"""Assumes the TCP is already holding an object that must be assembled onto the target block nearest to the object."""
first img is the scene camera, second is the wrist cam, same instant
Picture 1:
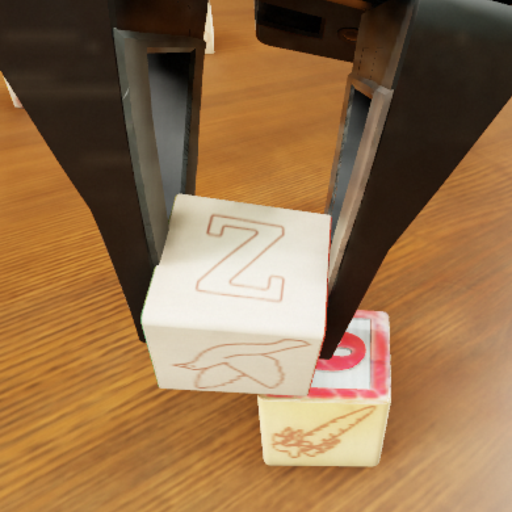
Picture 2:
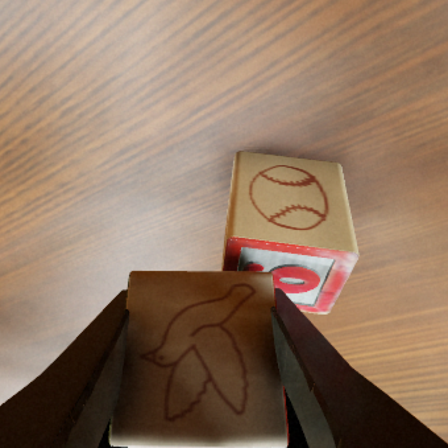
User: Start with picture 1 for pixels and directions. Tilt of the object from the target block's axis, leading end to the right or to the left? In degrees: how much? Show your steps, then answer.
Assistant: Leading end at (245, 334)
20 mm back along its center line: (246, 286)
If it were straight, that would be at (238, 270)
The difference has a component of 9.3 px to the right
At about 5.16 px/mm, that's 9.3 / 5.16 = 1.8 mm
Its rear end leans asin(1.8 / 20) = 5° that way, so its leading end points to the left
Answer: Left, 5 degrees

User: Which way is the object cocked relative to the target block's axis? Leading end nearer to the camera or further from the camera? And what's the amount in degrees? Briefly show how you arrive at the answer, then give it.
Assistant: If it were straight, the object would be seen about 42° from end-on
It's seen about 29° from end-on
Its rear end leans 42 - 29 = 13° nearer to the camera, so its leading end points further from the camera
Answer: Further, 13 degrees

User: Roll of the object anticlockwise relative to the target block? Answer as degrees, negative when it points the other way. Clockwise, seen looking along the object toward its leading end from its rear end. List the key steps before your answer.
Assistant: Across its leading end, its midline runs from (173, 328) to (312, 340)
Matched to the target block, that would run from (174, 326) to (311, 342)
So it's rolled about 2° anticlockwise
Answer: +2

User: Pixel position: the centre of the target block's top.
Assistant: (329, 350)

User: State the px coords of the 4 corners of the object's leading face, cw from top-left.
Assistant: (186, 275), (315, 288), (307, 399), (158, 391)

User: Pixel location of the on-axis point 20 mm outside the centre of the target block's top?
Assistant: (332, 291)

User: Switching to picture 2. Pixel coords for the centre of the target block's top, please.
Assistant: (282, 280)

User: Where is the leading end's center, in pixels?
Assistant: (201, 289)

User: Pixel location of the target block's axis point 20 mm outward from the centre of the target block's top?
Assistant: (284, 368)

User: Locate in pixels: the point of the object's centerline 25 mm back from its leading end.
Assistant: (200, 417)

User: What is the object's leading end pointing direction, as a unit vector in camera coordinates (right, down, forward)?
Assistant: [0.01, -0.79, 0.61]

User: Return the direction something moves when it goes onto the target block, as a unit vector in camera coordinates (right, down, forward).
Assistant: [0.12, -0.64, 0.76]

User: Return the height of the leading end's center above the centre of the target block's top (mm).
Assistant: 5.1 mm

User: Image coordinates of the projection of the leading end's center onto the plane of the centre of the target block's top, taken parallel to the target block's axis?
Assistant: (204, 270)

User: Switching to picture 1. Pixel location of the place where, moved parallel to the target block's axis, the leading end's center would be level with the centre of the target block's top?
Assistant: (246, 348)

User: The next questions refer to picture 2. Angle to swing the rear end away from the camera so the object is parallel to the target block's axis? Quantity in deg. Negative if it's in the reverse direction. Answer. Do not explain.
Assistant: -13

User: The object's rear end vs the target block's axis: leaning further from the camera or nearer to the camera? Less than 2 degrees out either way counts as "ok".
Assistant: Further
